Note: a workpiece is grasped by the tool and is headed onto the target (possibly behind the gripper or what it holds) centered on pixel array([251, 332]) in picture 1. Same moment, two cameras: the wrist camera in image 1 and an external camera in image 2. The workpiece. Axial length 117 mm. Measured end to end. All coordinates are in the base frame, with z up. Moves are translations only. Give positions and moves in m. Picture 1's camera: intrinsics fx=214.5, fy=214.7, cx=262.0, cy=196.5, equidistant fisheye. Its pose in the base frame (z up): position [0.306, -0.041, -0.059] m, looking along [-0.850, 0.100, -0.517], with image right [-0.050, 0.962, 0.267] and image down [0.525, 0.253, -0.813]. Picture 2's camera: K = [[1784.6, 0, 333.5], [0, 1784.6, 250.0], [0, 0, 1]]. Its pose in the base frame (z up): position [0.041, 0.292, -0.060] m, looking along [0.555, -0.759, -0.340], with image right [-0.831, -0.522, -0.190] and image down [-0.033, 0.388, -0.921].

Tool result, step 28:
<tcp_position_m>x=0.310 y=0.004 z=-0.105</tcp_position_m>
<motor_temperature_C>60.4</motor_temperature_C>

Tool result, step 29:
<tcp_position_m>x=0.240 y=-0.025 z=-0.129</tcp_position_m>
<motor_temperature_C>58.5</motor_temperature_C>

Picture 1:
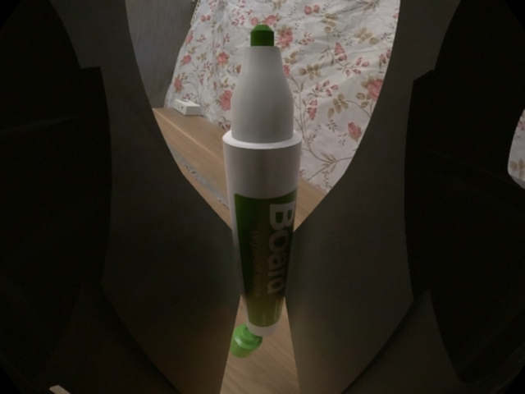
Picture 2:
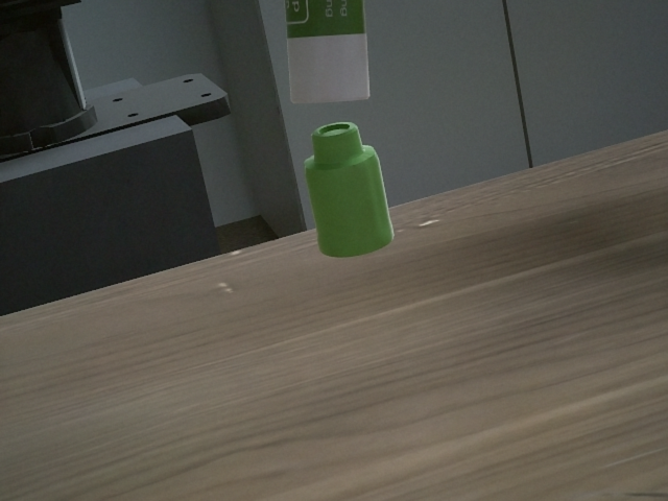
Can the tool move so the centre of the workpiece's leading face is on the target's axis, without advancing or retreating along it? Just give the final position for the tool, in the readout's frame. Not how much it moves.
x=0.243 y=-0.029 z=-0.129
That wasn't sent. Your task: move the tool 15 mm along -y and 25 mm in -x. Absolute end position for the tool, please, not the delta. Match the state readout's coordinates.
x=0.215 y=-0.040 z=-0.129
